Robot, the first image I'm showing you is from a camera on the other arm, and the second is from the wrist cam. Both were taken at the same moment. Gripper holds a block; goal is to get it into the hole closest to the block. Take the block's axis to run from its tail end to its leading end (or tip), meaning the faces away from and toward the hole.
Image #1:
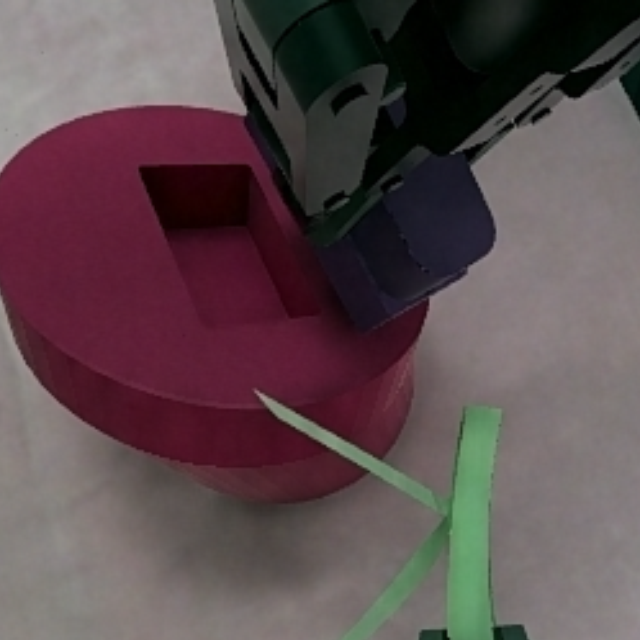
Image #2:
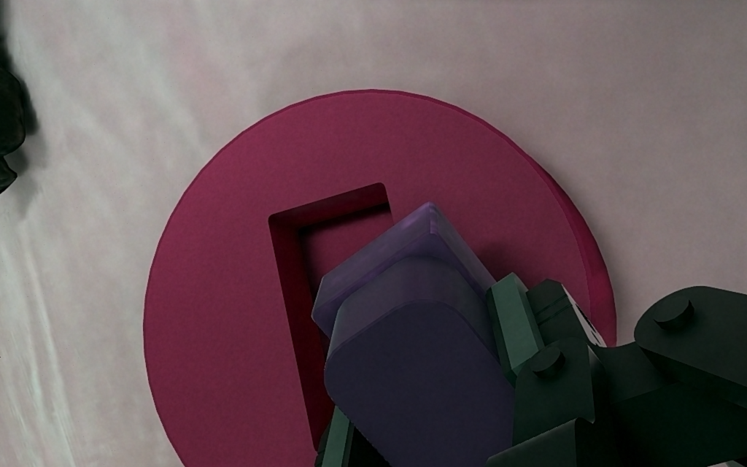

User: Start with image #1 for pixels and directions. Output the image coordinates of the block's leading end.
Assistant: [347, 212]
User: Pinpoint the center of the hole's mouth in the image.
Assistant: [228, 239]
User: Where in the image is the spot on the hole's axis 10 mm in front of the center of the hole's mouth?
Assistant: [229, 210]
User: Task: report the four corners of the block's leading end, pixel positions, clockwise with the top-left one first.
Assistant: [240, 118], [333, 84], [438, 292], [361, 336]
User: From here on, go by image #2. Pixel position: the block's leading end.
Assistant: [457, 342]
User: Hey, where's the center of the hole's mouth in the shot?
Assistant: [349, 315]
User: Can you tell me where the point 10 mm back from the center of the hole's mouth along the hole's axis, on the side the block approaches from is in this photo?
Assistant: [338, 313]
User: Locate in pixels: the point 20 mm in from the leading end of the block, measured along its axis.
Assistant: [463, 389]
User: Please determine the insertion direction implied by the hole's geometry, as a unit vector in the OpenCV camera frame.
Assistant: [0.26, 0.15, 0.95]
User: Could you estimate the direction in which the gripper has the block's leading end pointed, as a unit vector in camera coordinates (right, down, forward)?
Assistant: [0.05, -0.34, 0.94]
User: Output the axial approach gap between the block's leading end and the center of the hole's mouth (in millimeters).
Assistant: 19
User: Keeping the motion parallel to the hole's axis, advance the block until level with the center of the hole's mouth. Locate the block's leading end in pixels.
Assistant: [469, 342]
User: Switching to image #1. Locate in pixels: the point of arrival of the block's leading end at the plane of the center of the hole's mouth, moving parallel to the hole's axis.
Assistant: [336, 265]
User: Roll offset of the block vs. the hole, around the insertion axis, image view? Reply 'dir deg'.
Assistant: ccw 20
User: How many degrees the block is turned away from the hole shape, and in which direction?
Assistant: 20° counterclockwise
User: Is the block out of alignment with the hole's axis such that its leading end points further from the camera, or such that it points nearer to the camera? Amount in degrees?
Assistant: 27° further
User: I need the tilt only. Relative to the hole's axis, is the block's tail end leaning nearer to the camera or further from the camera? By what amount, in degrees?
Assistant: 27° nearer
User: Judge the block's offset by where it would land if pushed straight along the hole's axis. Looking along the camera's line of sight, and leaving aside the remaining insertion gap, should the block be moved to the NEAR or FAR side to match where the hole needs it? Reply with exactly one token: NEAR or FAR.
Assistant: FAR
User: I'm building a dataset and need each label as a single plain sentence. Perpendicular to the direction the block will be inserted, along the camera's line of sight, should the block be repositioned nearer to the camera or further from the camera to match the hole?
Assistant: It should be repositioned further from the camera.
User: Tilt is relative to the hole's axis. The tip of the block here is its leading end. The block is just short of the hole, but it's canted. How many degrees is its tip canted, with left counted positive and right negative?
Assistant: +15°
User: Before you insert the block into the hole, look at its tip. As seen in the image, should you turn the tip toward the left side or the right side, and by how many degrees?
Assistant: The right side, 15 degrees
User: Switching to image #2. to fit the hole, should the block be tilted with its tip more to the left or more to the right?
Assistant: right
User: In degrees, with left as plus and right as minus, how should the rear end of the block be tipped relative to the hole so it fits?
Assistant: +10°
